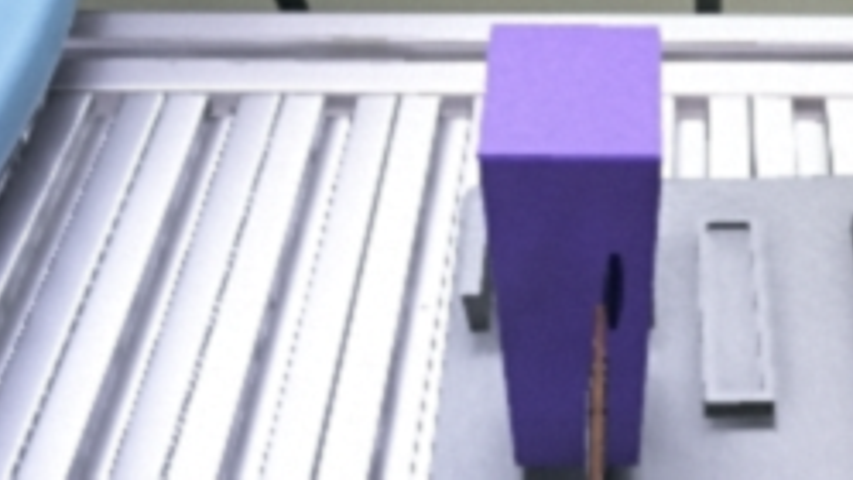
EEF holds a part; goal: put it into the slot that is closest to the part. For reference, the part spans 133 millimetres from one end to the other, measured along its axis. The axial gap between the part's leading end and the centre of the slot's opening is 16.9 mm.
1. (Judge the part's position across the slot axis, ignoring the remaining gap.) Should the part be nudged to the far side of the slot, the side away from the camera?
Yes

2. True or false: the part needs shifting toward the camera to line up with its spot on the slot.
False

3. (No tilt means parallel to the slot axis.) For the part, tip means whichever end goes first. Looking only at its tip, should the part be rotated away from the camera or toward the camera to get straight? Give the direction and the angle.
Toward the camera, 21°

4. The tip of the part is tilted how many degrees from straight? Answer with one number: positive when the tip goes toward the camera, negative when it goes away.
-21°

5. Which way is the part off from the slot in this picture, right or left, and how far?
Left, 2.5 mm

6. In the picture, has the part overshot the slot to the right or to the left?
It has overshot to the left.
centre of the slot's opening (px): [613, 293]
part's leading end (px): [599, 367]
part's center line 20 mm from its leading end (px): [597, 452]
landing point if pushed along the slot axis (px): [600, 286]
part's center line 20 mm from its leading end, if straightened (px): [597, 475]
